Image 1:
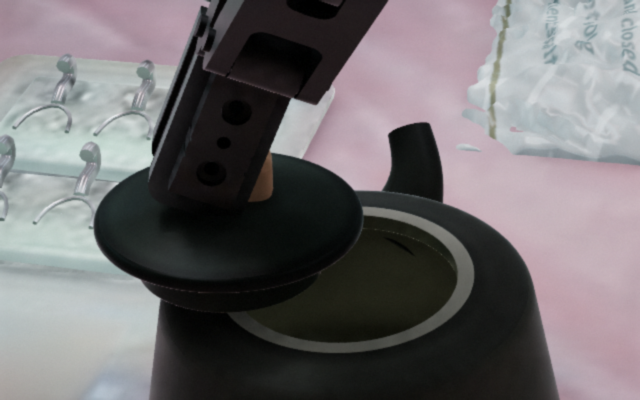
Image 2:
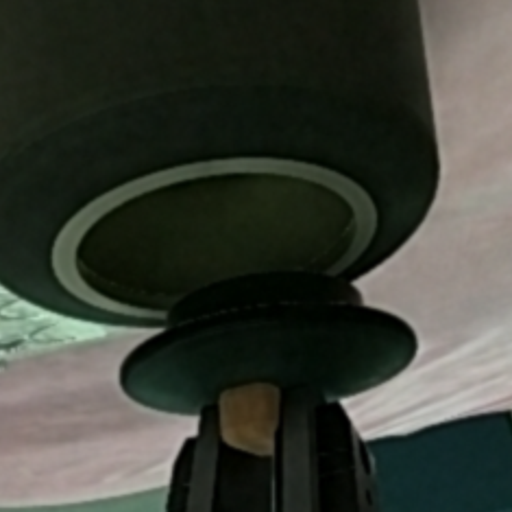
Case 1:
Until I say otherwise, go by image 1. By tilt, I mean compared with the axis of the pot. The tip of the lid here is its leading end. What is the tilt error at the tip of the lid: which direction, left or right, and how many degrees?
Left, 1.8°
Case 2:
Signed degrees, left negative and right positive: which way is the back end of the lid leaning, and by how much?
+1.8°
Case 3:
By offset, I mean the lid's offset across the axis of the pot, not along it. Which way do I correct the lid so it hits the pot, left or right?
right
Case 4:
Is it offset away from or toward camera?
Away
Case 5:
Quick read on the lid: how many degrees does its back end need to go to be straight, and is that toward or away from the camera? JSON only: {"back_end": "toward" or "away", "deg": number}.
{"back_end": "toward", "deg": 3.3}
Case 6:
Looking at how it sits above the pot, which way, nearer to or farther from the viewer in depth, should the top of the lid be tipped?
Toward the viewer
